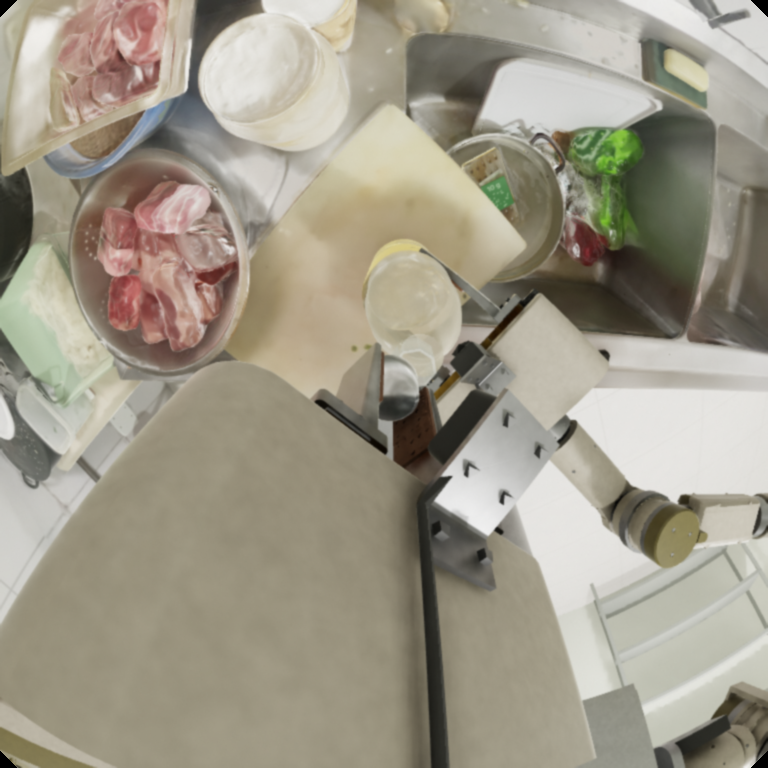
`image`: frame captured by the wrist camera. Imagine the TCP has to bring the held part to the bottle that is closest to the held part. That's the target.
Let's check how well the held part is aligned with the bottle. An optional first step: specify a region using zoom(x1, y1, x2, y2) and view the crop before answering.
zoom(330, 310, 490, 470)
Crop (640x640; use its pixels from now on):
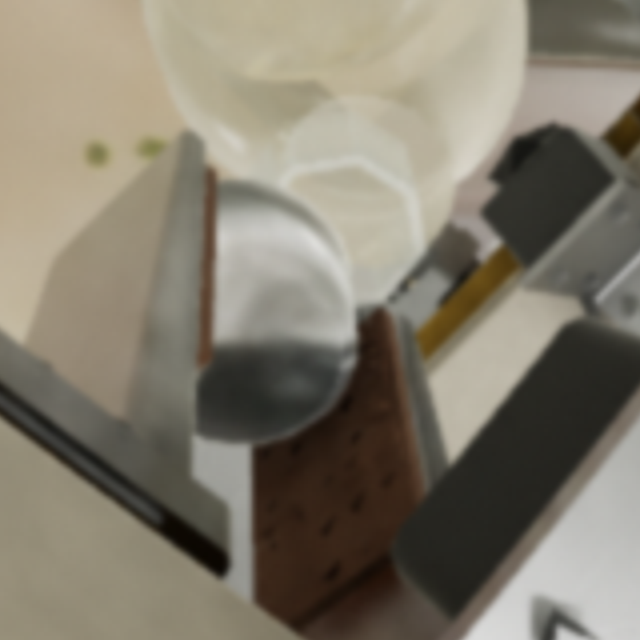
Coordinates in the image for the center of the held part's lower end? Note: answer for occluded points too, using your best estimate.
[239, 279]
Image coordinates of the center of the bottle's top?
[339, 236]
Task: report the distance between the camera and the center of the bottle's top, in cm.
20.1 cm
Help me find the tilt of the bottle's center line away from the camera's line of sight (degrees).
27.3
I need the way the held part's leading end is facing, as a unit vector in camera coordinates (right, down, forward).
[0.02, -0.49, 0.87]
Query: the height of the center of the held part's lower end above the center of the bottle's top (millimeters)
3.9
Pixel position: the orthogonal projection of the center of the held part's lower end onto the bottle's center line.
[340, 249]
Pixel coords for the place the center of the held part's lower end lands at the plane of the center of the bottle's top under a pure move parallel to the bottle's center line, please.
[239, 266]
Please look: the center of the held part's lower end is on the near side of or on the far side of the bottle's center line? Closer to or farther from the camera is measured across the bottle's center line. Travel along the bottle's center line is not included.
far side
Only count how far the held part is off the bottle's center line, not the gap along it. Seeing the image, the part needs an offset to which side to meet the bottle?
The right
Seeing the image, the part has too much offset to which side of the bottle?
The left
